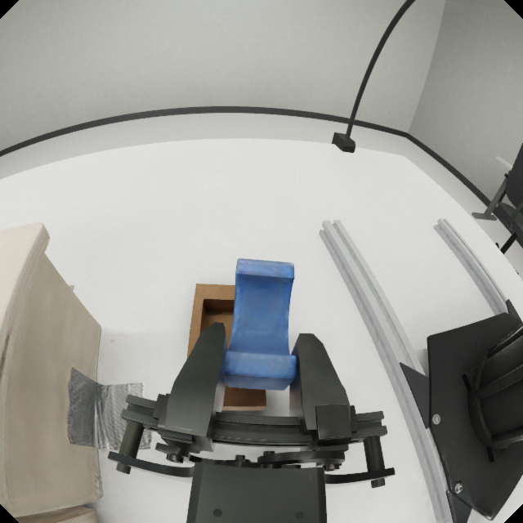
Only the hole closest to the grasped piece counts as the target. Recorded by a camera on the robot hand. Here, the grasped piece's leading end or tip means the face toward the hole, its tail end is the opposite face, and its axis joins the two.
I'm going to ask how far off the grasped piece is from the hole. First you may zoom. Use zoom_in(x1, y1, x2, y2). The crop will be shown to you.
zoom_in(160, 300, 340, 480)
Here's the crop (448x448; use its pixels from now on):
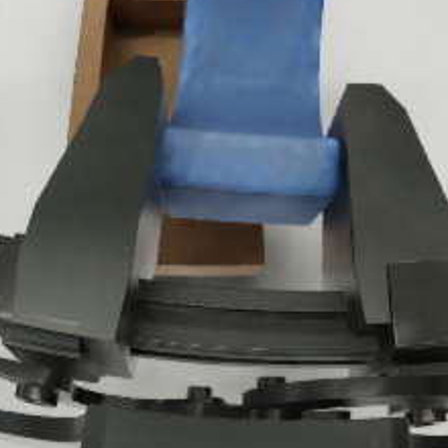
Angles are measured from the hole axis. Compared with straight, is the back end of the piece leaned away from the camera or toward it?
Toward the camera
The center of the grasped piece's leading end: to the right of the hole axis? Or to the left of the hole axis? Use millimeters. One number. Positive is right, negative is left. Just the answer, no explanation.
21
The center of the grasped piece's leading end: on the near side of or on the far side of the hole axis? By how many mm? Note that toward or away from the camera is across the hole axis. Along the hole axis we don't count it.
7 mm to the near side
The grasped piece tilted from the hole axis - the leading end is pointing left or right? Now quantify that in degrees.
2 degrees right
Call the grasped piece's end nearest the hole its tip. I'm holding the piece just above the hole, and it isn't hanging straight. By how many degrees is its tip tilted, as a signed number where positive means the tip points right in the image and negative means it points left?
2°
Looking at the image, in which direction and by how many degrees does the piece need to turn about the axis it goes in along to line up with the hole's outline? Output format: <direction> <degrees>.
counterclockwise 5
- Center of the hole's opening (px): [156, 97]
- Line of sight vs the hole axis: 23 degrees
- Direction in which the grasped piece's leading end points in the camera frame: [-0.07, 0.63, 0.78]
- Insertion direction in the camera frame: [-0.10, 0.66, 0.74]
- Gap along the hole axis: 25 mm
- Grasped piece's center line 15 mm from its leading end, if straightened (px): [254, 59]
